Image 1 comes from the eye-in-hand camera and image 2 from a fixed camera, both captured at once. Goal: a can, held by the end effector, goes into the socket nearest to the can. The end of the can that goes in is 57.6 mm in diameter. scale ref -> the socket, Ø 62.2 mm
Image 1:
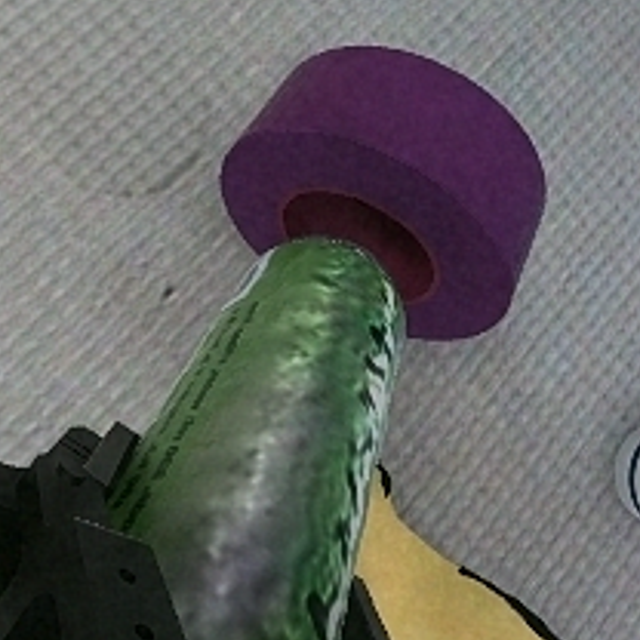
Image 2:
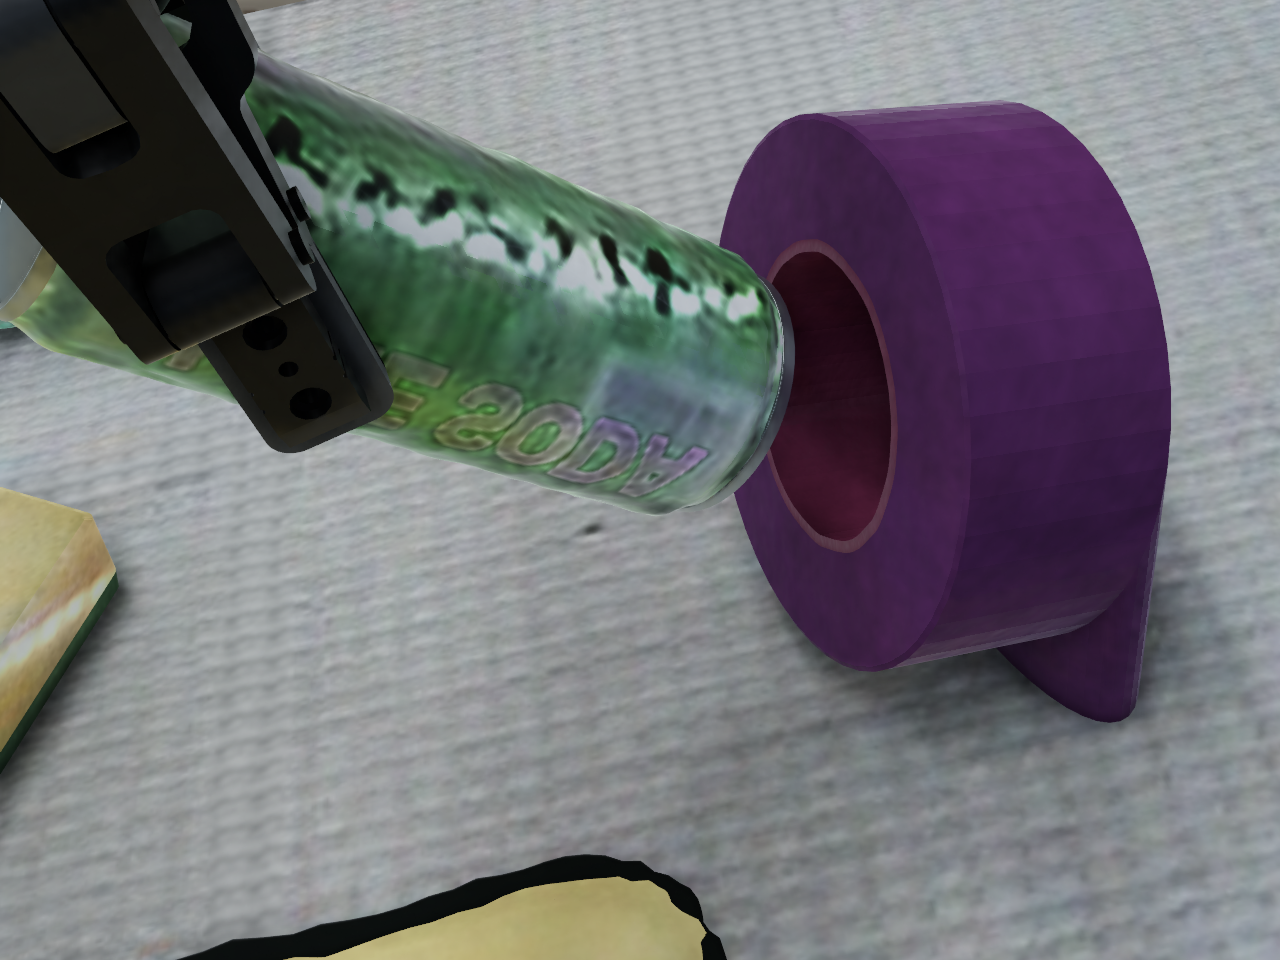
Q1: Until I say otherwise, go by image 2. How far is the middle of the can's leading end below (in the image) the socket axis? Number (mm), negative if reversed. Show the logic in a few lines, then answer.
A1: Leading end at (708, 390), socket at (818, 397)
Gap along the axis ≈ 26.0 mm
Pushed straight in, it lands at (821, 375)
Its miss has a component of 21.4 px up in the image
Scale that way ≈ 4.7 px/mm
Offset = 21.4 / 4.7 = 4.6 mm
Answer: -4.6

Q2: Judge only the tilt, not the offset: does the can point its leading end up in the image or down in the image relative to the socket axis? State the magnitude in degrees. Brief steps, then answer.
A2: Leading end at (708, 390)
50 mm back along its center line: (508, 321)
If it were straight, that would be at (473, 421)
The difference has a component of 92.0 px up in the image
At about 5.21 px/mm, that's 92.0 / 5.21 = 17.7 mm
Its tail end leans asin(17.7 / 50) = 21° that way, so its leading end points down in the image
Answer: down, 21 degrees

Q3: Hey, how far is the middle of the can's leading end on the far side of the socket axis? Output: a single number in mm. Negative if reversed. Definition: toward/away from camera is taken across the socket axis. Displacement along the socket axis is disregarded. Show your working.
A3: Image 2: leading end at (708, 390), socket at (818, 397)
Image 1: leading end at (327, 299), socket at (355, 250)
Let g be the gap along the axis, d the offset away from image 2's camera, and s the offset downward in image 2
s ≈ -4.6 mm
In image 2 it looks 22.4 mm out along the axis: 0.9 g + 0.44 d = 22.4
In image 1 it looks -0.3 mm across the axis (right is positive): -0.85 d + 0.52 s = -0.3
Solving: g = 26.1 mm, d = -2.5 mm
Answer: -2.5

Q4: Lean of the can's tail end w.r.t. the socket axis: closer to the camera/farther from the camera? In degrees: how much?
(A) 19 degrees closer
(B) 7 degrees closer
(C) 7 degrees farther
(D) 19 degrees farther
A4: A
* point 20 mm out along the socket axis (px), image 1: (332, 292)
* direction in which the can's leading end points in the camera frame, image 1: [0.22, -0.48, 0.85]
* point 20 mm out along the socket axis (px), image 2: (733, 409)
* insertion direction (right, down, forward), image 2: [0.93, -0.14, 0.33]
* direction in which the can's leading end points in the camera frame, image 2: [0.78, 0.23, 0.59]
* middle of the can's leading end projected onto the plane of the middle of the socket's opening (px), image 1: (358, 243)

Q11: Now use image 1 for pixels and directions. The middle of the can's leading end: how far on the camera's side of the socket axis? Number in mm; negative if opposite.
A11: 5.2

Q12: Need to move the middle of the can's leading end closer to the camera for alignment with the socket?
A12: no
